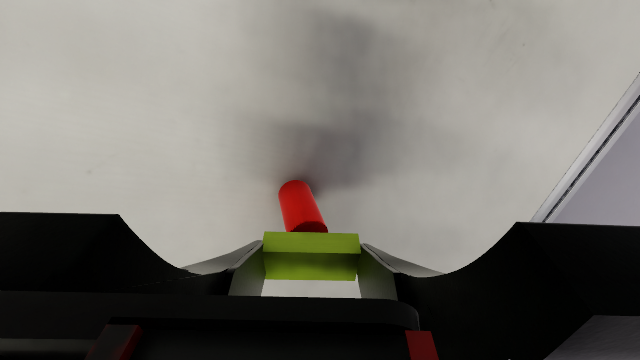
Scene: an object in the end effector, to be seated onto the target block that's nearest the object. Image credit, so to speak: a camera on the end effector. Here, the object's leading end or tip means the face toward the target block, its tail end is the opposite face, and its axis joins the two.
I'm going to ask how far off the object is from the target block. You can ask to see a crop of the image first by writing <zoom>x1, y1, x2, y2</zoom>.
<zoom>240, 160, 380, 300</zoom>
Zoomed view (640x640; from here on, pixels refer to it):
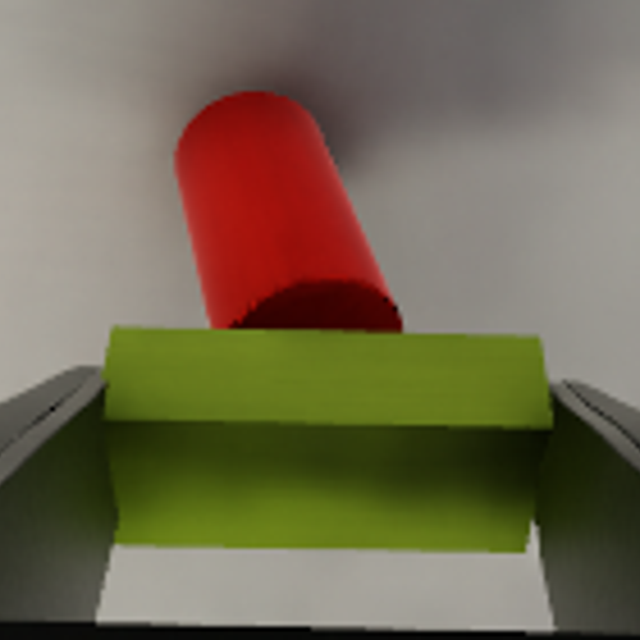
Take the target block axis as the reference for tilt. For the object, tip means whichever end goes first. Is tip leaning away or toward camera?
toward
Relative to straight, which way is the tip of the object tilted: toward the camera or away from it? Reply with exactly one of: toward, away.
toward
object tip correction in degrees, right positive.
-16
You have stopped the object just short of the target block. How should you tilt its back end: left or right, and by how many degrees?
Right, 16°
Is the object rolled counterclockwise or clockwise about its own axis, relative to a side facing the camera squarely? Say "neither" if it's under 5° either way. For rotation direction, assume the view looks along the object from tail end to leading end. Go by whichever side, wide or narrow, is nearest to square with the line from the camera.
neither
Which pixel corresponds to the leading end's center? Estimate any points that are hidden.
(325, 397)
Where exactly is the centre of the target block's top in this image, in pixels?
(313, 354)
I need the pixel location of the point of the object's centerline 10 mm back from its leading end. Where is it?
(323, 467)
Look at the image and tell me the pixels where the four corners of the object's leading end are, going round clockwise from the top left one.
(110, 324), (541, 334), (515, 462), (128, 454)
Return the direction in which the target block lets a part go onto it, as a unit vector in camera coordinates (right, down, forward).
[-0.25, -0.46, 0.85]
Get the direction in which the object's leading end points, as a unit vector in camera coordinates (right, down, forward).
[-0.01, -0.63, 0.78]
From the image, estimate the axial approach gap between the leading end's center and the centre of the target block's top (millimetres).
8.2
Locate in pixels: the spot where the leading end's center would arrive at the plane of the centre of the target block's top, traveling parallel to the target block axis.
(311, 354)
